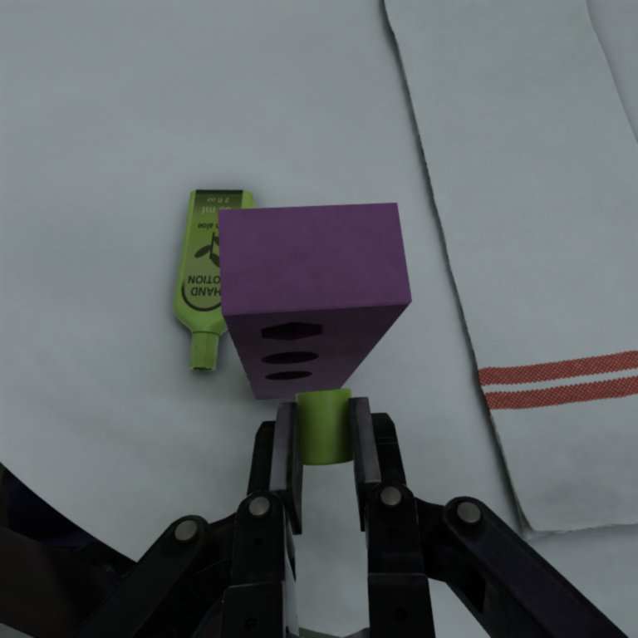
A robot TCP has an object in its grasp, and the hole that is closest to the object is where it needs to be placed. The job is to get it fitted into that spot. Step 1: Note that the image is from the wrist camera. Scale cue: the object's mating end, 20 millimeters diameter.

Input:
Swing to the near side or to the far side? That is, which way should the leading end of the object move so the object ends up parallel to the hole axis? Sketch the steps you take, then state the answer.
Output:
If it were straight, the object would be seen about 82° from end-on
It's seen about 88° from end-on
Its rear end leans 88 - 82 = 6° to the far side, so its leading end points to the near side
Answer: far side

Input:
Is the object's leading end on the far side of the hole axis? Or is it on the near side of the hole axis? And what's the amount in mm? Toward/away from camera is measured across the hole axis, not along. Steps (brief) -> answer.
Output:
Leading end at (323, 390), hole at (290, 358)
Gap along the axis ≈ 13.0 mm
Pushed straight in, it lands at (320, 354)
Its miss has a component of 1.1 px to the near side
Scale that way ≈ 0.57 px/mm
Offset = 1.1 / 0.57 = 1.9 mm
Answer: near side, 1.9 mm

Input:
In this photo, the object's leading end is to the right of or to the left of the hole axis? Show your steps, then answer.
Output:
Leading end at (323, 390), hole at (290, 358)
Gap along the axis ≈ 13.0 mm
Pushed straight in, it lands at (320, 354)
Its miss has a component of 30.2 px right
Scale that way ≈ 2.77 px/mm
Offset = 30.2 / 2.77 = 10.9 mm
Answer: right
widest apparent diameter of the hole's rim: 58 px
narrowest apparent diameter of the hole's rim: 12 px
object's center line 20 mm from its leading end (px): (329, 449)
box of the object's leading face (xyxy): [295, 387, 351, 393]
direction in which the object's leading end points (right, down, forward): [-0.10, -0.98, 0.18]
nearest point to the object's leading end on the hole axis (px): (292, 394)
